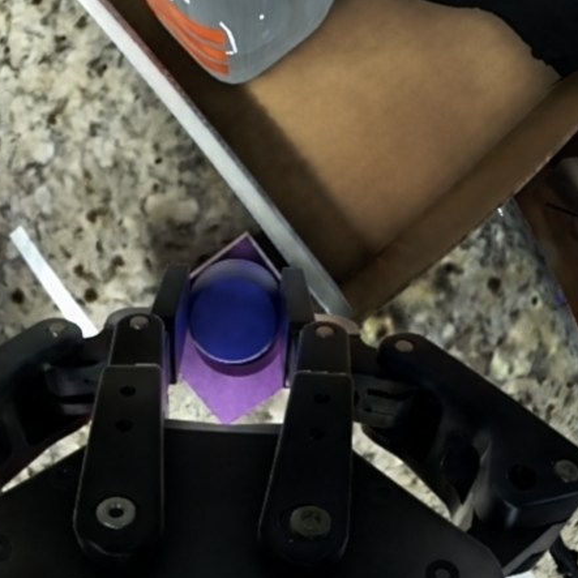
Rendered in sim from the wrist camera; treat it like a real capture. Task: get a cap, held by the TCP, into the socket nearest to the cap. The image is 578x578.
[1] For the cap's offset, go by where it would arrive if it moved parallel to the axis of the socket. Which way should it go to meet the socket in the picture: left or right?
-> Right
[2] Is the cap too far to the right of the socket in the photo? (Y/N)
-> N
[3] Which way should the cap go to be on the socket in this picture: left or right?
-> right
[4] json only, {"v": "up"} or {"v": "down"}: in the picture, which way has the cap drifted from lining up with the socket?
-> {"v": "up"}
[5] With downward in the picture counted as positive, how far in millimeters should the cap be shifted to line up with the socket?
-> +12.6 mm
